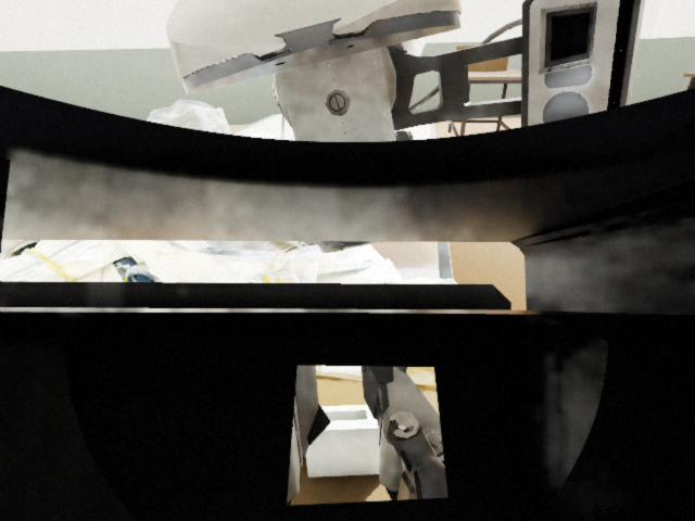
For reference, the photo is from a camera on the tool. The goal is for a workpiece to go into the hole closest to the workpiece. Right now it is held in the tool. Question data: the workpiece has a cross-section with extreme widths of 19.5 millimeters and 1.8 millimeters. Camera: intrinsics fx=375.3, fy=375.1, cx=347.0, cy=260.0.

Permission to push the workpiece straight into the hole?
Yes. It's lined up and straight, so guide it straight in.

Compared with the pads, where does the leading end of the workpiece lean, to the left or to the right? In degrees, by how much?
Unclear from this view: probably between 30.0° left and 7.0° right. A closer look or another angle would help.

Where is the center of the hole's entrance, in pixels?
[343, 415]

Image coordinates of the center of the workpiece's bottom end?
[342, 371]

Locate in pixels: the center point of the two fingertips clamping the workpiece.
[342, 338]

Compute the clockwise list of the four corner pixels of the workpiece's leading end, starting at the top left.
[321, 369], [363, 369], [364, 372], [321, 372]

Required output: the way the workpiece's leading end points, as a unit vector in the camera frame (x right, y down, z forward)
[0.01, 0.89, 0.46]

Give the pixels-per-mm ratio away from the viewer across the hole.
1.7

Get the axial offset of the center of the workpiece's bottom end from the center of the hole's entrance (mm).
30.3 mm

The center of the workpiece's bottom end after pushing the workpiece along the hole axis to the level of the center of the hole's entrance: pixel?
[344, 415]

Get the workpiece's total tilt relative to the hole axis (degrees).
1.9°
